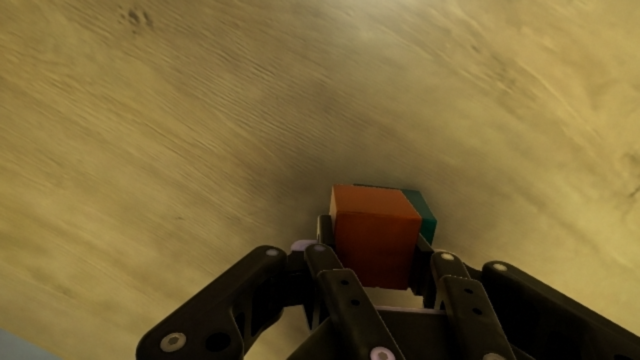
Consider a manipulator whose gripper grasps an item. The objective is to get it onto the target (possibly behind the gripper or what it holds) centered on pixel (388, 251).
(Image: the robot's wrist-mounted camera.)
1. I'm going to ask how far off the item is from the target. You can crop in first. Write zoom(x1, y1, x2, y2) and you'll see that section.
zoom(260, 40, 540, 320)
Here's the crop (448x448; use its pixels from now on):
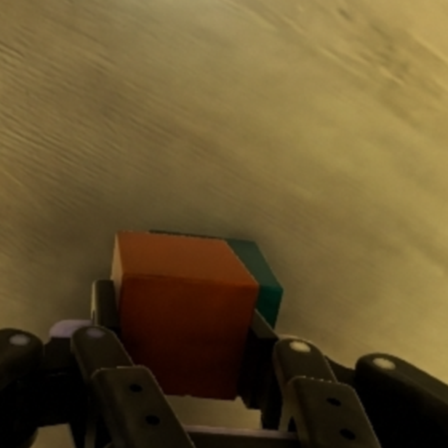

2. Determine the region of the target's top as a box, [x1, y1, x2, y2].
[134, 272, 285, 401]

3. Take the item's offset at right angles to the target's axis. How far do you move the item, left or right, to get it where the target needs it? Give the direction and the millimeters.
12.3 mm right

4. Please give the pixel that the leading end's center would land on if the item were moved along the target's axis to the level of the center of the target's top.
(162, 278)

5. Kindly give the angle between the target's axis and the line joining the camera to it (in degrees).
32.5

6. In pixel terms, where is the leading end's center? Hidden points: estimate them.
(163, 283)

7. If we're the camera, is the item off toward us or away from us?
toward us

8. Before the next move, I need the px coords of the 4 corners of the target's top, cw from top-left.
(150, 272), (285, 289), (258, 401), (134, 384)

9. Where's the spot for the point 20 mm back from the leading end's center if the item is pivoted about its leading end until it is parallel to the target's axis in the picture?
(165, 310)

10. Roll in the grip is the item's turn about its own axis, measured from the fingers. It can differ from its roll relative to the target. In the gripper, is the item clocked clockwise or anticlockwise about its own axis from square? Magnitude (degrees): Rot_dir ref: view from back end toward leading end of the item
0.7° clockwise

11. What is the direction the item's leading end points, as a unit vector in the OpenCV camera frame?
[0.00, -0.29, 0.96]

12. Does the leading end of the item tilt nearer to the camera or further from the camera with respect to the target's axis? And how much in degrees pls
0.7° further

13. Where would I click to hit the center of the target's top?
(206, 339)

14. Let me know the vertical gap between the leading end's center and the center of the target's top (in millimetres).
4.7

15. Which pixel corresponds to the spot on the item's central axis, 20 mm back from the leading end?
(171, 308)

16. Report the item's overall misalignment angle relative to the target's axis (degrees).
5.4
